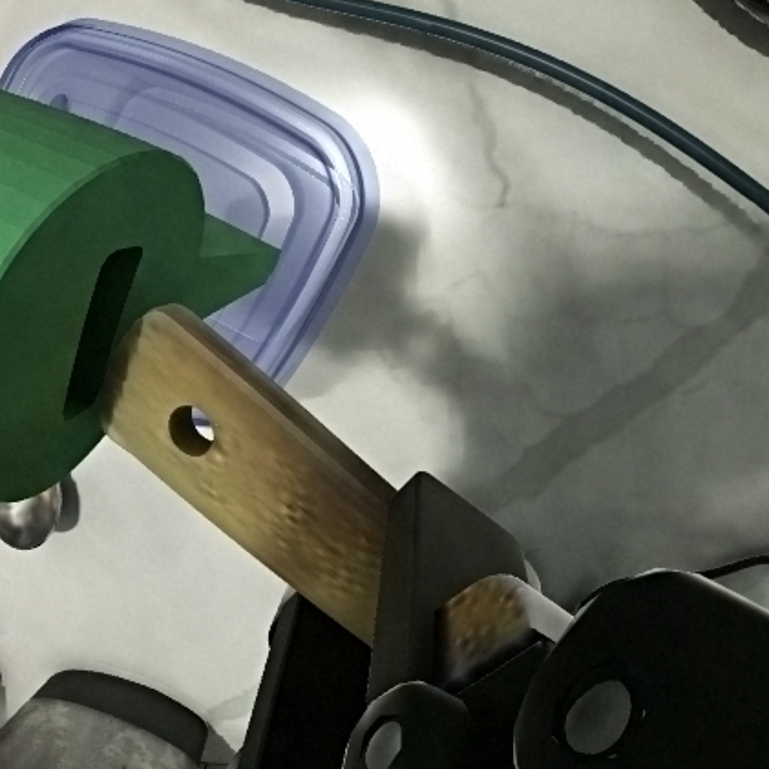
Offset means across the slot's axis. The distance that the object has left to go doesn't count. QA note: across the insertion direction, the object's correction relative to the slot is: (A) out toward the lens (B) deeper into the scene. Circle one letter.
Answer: A
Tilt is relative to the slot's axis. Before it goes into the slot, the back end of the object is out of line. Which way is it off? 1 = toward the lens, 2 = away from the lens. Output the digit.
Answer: 1
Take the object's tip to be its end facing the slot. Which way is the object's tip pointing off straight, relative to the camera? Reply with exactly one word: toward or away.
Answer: away
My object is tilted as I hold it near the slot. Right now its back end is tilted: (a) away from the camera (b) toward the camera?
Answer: b
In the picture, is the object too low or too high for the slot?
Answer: It's too low in the picture.
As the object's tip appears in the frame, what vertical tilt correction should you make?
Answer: Tip tilted down
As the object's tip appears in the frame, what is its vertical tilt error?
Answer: Tip tilted up
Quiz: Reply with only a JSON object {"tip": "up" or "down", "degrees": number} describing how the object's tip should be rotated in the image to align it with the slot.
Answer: {"tip": "down", "degrees": 10}
